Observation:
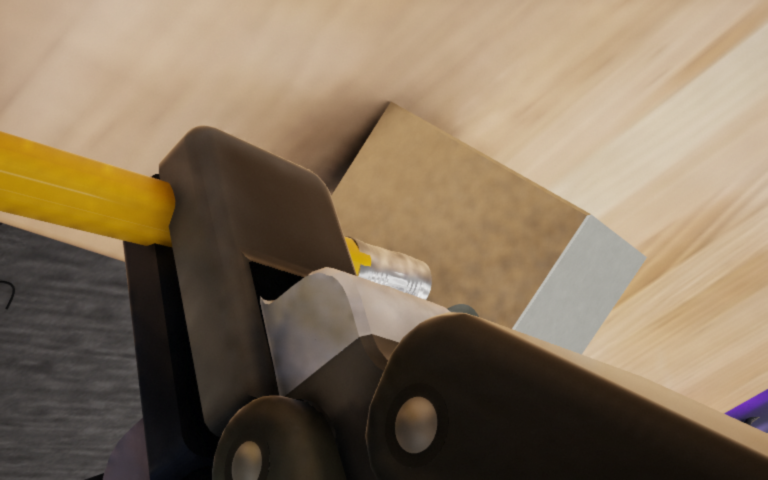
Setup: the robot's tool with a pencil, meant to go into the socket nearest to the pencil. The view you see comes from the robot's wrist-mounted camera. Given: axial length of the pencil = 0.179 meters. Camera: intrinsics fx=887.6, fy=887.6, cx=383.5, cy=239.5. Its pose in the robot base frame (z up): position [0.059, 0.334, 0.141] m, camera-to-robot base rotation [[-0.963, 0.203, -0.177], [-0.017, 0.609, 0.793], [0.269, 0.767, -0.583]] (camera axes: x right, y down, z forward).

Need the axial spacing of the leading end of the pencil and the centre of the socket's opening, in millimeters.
34.6
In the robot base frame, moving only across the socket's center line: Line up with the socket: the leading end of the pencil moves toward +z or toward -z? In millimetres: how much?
10.1 mm -z
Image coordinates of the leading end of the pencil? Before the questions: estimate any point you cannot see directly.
(413, 284)
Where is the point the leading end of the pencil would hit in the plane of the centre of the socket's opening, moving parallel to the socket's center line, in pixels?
(528, 341)
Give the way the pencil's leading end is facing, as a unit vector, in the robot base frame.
[-0.72, 0.69, -0.09]
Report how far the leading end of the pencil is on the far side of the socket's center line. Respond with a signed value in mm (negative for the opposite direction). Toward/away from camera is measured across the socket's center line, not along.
-15.6
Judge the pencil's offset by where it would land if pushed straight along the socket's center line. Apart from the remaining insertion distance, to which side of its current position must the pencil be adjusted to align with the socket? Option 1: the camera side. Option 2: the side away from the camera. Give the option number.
2
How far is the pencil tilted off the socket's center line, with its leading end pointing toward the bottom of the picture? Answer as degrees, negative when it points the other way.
-7.1
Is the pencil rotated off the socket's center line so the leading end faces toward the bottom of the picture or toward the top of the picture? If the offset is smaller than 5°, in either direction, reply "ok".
Up
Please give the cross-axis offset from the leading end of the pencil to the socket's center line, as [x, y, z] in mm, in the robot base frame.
[9.4, 8.2, -10.1]
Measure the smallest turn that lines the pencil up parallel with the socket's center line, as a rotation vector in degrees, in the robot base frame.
[4, 3, -5]
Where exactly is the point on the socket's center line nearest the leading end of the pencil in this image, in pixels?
(337, 276)
